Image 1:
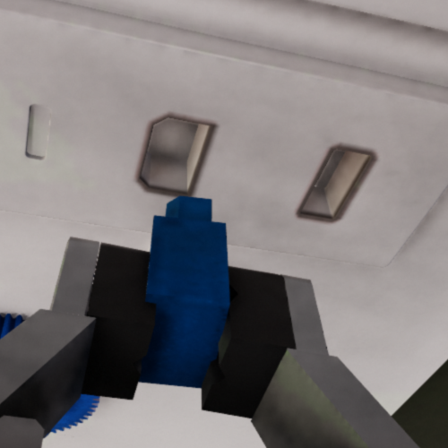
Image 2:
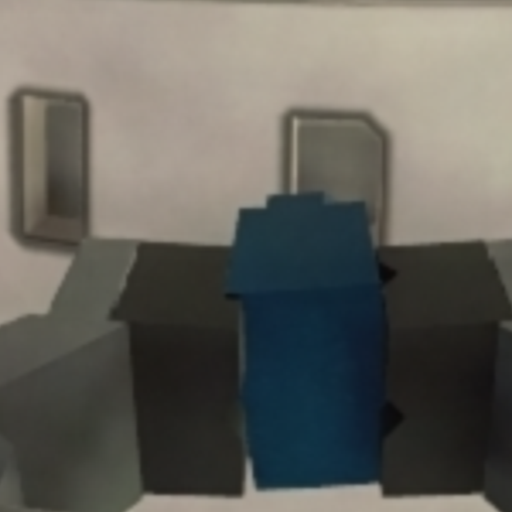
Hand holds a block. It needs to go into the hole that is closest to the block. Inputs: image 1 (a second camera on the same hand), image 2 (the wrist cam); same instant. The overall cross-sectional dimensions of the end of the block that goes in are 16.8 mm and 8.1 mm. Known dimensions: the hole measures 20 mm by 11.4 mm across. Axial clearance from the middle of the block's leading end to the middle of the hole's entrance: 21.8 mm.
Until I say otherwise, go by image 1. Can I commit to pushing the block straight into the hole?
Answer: Not yet. Tilt the block's rear end 2 degrees right and 6 degrees farther from the camera, pivoting on its leading end. Roll it 6 degrees clockwise, as seen from its rear end. Shift the block 2 mm left. Then slide it straight in.
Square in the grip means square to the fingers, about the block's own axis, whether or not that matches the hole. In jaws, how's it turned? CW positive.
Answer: -5°
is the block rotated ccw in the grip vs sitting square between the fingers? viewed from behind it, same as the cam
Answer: yes
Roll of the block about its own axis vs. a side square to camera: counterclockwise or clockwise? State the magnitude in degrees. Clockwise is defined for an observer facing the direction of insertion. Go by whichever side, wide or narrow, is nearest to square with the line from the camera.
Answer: clockwise, 6 degrees
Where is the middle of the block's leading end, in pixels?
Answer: (184, 231)
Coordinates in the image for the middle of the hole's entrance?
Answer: (172, 157)
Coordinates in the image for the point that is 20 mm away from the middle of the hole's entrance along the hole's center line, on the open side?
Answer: (173, 226)
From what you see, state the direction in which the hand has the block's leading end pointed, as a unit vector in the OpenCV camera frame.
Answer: [0.02, -0.60, 0.80]
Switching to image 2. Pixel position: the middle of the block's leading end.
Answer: (312, 262)
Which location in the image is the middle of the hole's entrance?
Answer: (336, 194)
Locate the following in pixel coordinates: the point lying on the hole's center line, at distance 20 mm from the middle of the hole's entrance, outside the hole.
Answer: (330, 247)
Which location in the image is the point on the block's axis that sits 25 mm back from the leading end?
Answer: (315, 391)
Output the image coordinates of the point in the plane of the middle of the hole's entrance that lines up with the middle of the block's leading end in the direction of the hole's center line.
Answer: (321, 201)
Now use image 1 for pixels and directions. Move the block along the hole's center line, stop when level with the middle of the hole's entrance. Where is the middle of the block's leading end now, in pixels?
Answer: (182, 155)
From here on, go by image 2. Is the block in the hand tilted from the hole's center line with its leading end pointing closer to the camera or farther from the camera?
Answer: closer
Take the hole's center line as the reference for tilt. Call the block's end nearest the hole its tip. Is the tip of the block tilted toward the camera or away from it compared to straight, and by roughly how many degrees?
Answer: Toward the camera, 5°
